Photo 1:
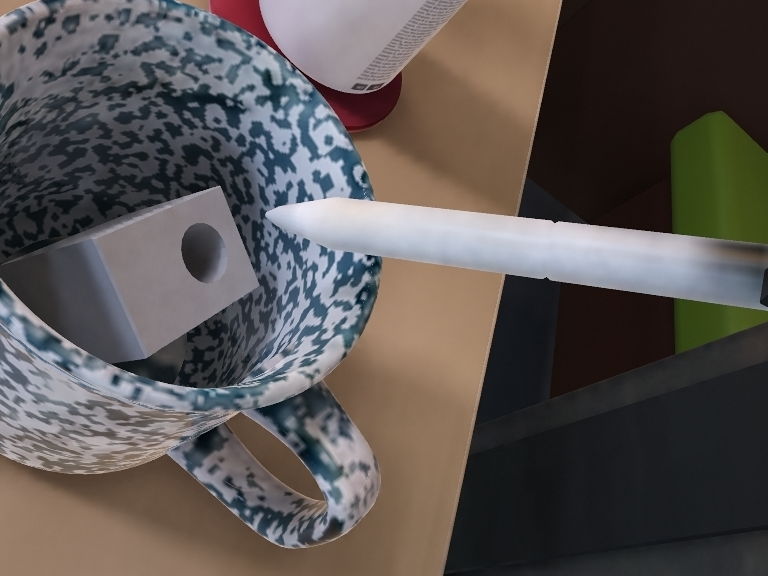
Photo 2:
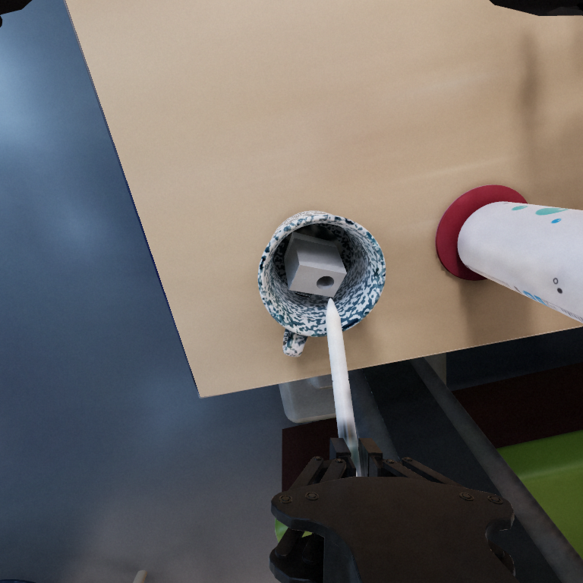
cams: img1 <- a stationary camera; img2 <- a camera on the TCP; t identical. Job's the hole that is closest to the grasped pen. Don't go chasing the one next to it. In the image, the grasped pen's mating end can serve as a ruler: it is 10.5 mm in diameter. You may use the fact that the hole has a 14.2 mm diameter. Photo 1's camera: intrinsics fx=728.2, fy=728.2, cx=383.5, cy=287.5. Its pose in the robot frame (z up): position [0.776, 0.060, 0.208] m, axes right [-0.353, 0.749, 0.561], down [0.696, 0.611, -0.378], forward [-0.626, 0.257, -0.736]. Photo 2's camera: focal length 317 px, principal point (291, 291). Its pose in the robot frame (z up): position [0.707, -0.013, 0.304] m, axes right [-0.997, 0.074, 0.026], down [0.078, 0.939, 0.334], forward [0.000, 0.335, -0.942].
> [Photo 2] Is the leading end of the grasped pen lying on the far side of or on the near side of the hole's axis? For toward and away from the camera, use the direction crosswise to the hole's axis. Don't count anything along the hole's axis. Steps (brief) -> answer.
Photo 2: leading end at (330, 298), hole at (325, 282)
Photo 1: leading end at (267, 214), hole at (205, 253)
Let g be the gap along the axis, d the offset away from photo 2's camera, and s the offset to the right in photo 2
s ≈ 0.3 mm
In photo 2 it looks 12.0 mm out along the axis: 0.68 g + 0.73 d = 12.0
In photo 1 it looks -4.7 mm across the axis (down is positive): 0.71 d - 0.7 s = -4.7
Solving: g = 24.4 mm, d = -6.3 mm
Final answer: near side
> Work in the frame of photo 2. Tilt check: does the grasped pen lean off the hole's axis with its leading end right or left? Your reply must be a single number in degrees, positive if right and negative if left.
8
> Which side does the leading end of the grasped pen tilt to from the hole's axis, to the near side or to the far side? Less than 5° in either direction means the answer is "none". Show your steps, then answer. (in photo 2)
If it were straight, the grasped pen would be seen about 46° from end-on
It's seen about 64° from end-on
Its back end leans 64 - 46 = 18° to the far side, so its leading end points to the near side
Final answer: near side
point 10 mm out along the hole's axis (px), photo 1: (236, 245)
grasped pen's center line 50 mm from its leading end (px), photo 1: (500, 244)
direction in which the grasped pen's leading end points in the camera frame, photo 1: [-0.91, -0.14, 0.38]
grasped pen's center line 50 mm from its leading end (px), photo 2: (338, 366)
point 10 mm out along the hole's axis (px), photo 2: (327, 291)
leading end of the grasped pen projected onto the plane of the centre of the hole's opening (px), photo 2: (324, 277)
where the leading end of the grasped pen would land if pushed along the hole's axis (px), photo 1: (186, 236)
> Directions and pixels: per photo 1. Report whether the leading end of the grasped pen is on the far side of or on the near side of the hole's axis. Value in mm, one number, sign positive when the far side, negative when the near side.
-4.1
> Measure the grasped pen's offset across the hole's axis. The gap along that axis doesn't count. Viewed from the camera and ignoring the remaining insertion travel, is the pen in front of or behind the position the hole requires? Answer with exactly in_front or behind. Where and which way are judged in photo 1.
in_front
